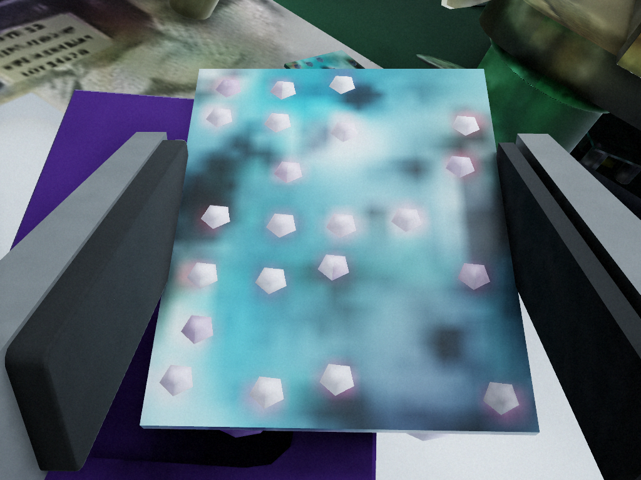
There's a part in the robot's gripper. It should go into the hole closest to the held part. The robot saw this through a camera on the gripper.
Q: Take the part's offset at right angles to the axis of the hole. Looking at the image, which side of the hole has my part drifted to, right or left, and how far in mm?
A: Right, 22.7 mm
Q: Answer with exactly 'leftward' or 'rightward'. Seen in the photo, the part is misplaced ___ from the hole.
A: rightward
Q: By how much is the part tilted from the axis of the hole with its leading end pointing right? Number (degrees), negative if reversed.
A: 3.8
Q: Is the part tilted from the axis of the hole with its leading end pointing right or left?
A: Right
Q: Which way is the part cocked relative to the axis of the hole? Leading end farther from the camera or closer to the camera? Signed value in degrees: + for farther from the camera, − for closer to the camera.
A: 1.7
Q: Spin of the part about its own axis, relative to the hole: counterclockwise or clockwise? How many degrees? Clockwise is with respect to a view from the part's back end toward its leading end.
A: 1.9 deg counterclockwise
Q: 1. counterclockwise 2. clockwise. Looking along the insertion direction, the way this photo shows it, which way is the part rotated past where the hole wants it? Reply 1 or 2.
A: 1
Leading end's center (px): (337, 278)
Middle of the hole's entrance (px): (186, 292)
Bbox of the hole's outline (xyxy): [10, 157, 317, 474]
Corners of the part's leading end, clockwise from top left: (238, 150), (442, 153), (466, 446), (201, 437)
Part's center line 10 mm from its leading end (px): (337, 246)
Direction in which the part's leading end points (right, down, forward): [0.02, 0.50, 0.87]
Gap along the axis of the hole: 2.2 mm
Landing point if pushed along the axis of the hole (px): (336, 285)
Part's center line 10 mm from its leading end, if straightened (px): (341, 243)
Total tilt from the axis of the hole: 4.1 deg
